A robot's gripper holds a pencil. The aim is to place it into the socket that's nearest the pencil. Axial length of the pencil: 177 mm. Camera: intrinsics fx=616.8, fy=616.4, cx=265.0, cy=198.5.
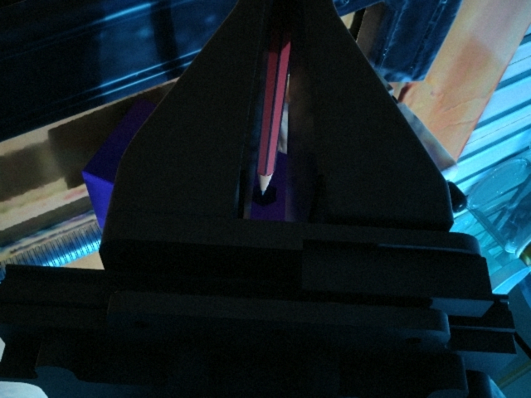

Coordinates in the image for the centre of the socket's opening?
[263, 194]
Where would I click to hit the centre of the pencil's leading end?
[262, 194]
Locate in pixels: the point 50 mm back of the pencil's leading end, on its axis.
[270, 120]
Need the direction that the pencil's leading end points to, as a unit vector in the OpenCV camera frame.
[-0.06, 0.45, 0.89]
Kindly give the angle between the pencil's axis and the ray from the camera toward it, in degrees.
28°
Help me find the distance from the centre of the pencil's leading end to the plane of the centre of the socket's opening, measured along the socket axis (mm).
0.9 mm
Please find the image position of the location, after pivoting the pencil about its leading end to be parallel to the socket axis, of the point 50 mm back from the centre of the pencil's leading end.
[270, 105]
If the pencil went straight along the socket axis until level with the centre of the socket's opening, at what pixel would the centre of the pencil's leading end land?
[262, 195]
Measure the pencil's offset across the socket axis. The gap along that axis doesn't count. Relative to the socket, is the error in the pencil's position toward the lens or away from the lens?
Toward the lens
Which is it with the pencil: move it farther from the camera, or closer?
Move it farther from the camera, 0.8 mm.
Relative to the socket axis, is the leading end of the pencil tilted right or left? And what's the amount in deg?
left, 1°
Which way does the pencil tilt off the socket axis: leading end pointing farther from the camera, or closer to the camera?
farther
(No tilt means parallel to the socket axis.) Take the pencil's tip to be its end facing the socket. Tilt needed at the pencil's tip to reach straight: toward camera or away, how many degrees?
Toward, 7°
